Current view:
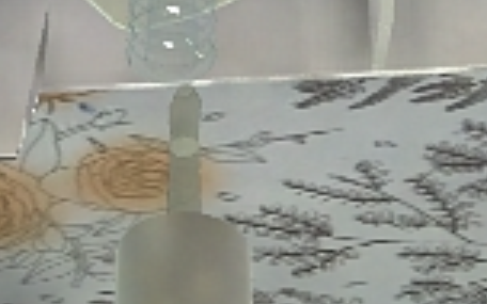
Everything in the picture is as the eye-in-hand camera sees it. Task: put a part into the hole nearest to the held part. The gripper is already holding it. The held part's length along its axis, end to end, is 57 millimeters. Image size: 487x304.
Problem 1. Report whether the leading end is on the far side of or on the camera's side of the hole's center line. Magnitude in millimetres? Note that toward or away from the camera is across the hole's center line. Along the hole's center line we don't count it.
far side, 2.0 mm
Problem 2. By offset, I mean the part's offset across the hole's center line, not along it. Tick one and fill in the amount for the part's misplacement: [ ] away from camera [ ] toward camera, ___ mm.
Away from camera, 2.0 mm
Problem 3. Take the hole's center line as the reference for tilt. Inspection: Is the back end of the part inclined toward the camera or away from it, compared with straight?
The back end is inclined 9° toward the camera.
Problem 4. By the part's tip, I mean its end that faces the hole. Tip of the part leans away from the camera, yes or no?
Yes
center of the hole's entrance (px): [170, 61]
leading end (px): [184, 89]
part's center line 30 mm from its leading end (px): [183, 274]
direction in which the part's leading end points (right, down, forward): [0.01, -0.79, 0.61]
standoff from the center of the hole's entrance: 2.9 mm
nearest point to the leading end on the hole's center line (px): [170, 79]
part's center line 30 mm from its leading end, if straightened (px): [180, 297]
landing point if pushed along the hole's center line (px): [185, 71]
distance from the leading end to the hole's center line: 2.8 mm
